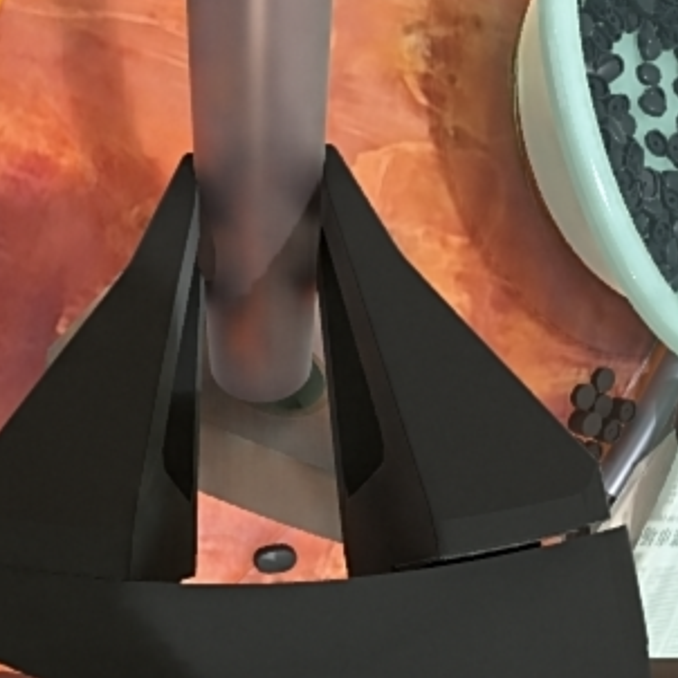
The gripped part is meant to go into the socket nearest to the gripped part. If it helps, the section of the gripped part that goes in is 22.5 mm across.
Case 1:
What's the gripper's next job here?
Tilt the gripped part's tail end 14.7 degrees to the right and 13.3 degrees further from the camera, pivoting on its leading end. Shift the gripped part 3 mm to the right and 7 mm further from the camera. Then push it straight in.
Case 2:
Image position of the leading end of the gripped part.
(260, 363)
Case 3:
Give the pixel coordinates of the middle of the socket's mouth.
(273, 370)
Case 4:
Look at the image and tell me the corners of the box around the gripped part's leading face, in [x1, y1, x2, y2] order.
[210, 327, 310, 402]
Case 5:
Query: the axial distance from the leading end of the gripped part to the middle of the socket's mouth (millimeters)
6
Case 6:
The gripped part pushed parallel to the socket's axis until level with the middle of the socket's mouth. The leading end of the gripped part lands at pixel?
(252, 381)
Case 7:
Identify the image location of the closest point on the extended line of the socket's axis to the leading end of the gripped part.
(281, 352)
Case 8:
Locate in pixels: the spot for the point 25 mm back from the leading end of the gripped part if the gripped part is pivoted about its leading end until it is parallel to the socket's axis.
(297, 276)
